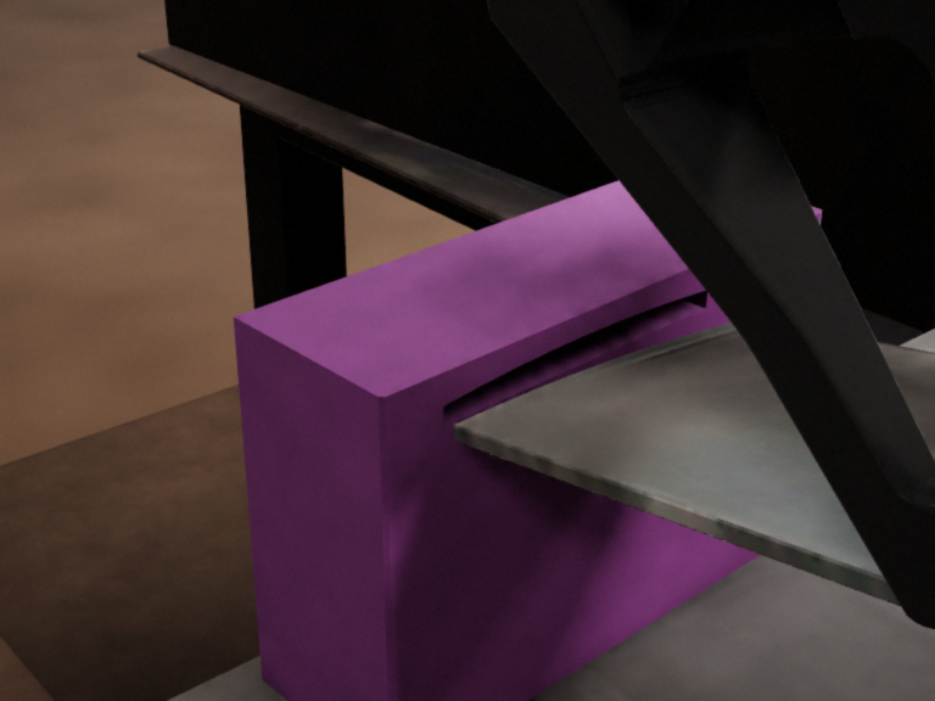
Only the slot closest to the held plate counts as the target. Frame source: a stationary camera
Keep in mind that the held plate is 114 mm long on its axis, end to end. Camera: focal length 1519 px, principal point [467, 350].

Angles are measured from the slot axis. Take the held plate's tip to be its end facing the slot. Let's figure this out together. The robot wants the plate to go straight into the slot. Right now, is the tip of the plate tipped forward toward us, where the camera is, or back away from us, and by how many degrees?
Back away from us, 15 degrees.
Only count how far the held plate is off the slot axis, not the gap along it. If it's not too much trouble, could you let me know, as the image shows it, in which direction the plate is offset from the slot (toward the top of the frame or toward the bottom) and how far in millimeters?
Toward the bottom of the frame, 2 mm
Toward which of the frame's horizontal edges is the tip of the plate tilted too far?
Toward the bottom edge
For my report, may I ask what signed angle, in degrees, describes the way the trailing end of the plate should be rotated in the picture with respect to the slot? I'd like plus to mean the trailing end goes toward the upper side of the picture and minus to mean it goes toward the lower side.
-7°
